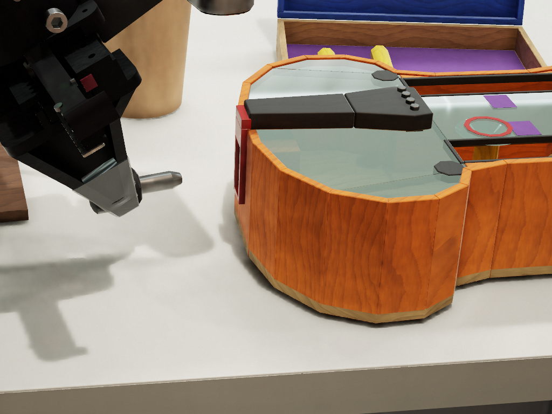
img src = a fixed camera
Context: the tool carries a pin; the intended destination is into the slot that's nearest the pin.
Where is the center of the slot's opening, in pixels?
[237, 166]

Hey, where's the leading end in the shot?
[180, 178]

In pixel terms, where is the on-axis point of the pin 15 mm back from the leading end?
[150, 183]

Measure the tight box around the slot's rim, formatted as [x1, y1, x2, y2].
[234, 138, 239, 195]

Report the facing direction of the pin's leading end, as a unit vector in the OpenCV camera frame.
[0.92, -0.19, 0.35]

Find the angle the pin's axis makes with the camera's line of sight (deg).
74°

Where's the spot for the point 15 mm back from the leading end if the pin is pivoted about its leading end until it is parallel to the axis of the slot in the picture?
[148, 179]

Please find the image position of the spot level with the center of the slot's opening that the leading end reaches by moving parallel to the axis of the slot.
[235, 175]

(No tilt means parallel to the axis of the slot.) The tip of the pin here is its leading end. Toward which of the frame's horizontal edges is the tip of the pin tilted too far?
Toward the top edge

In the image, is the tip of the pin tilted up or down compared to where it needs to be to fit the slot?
up

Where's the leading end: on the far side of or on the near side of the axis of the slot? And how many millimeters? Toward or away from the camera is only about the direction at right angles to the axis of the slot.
Unclear from this view: probably between 1.0 mm to the near side and 11.0 mm to the far side. I'd look again from closer, or from another side.

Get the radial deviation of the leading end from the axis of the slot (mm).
7.9 mm
